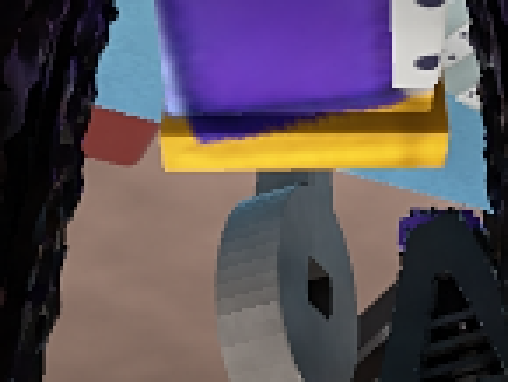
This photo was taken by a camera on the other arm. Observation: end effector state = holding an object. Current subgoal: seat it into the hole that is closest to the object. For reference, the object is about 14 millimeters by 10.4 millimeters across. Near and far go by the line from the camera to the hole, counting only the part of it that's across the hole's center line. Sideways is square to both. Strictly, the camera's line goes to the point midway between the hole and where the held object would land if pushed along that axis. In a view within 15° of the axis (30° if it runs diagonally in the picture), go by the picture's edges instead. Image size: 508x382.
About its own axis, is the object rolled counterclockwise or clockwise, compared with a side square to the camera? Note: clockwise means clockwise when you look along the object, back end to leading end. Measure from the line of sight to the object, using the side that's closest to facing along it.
clockwise
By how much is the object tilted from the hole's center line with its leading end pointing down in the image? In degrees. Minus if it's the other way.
-13.0
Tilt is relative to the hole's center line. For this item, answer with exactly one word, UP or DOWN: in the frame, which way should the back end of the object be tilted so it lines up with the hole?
UP
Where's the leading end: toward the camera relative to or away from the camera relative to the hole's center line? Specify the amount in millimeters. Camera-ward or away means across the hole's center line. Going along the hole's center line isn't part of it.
Can't tell exactly from this view: somewhere between 1.0 mm away and 12.0 mm away. A closer look or another angle would help.
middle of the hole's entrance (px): [319, 288]
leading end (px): [401, 237]
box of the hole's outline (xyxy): [307, 253, 331, 323]
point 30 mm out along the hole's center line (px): [415, 263]
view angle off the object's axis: 74.9°
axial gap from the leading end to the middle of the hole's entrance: 26.2 mm
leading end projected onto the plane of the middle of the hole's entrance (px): [320, 259]
